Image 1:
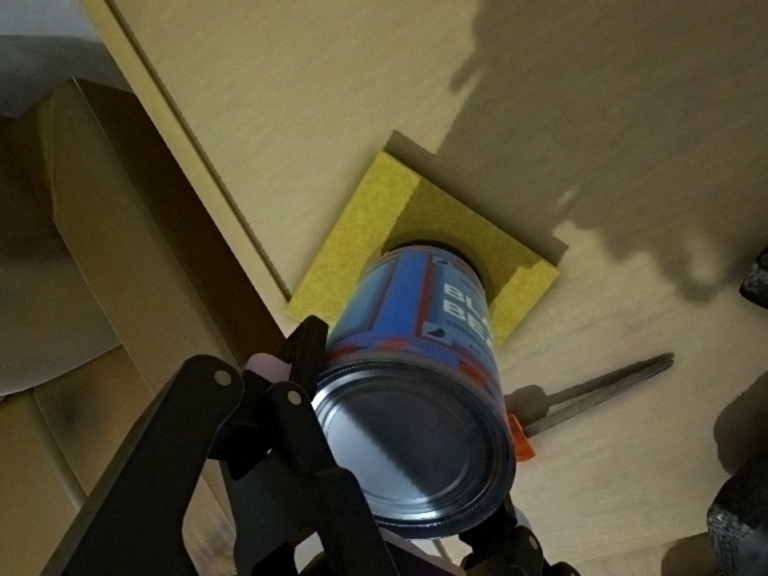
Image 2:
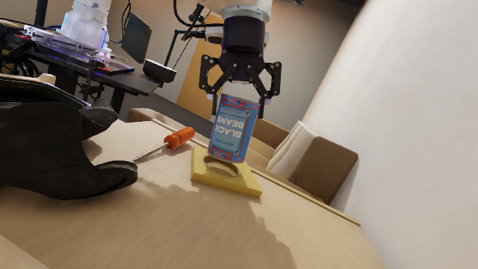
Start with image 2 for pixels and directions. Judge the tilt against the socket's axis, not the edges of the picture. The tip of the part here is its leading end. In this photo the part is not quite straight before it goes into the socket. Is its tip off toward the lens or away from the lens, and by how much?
Toward the lens, 5.0°
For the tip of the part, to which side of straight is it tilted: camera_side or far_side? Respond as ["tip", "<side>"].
["tip", "camera_side"]
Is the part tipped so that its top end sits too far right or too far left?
left
